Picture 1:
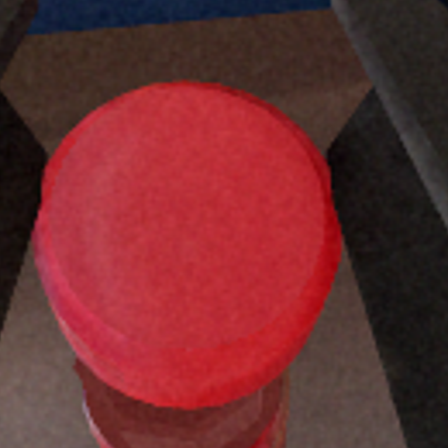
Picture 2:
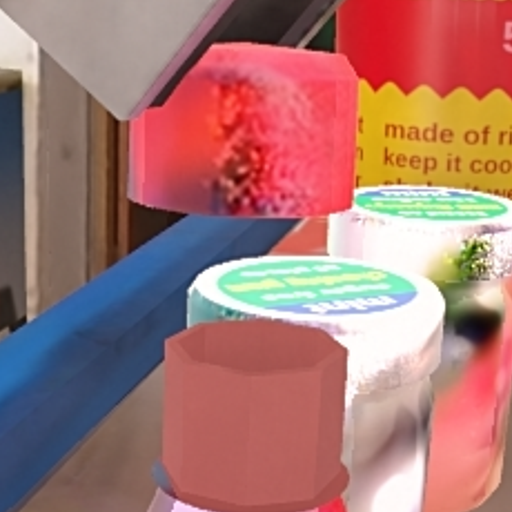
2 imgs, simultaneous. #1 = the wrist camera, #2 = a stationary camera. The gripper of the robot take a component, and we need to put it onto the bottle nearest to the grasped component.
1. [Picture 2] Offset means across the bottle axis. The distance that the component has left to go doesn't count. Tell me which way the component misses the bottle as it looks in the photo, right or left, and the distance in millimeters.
Left, 2.6 millimeters
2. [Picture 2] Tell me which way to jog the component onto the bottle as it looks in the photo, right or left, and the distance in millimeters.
Right, 2.6 millimeters
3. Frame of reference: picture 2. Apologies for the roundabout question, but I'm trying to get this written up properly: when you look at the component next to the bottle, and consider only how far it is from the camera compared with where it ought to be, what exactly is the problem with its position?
It's too far from the camera
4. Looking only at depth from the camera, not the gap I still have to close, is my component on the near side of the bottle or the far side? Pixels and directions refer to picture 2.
It's on the far side.
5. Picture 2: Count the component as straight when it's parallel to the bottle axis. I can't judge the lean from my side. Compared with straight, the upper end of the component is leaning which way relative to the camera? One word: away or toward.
away
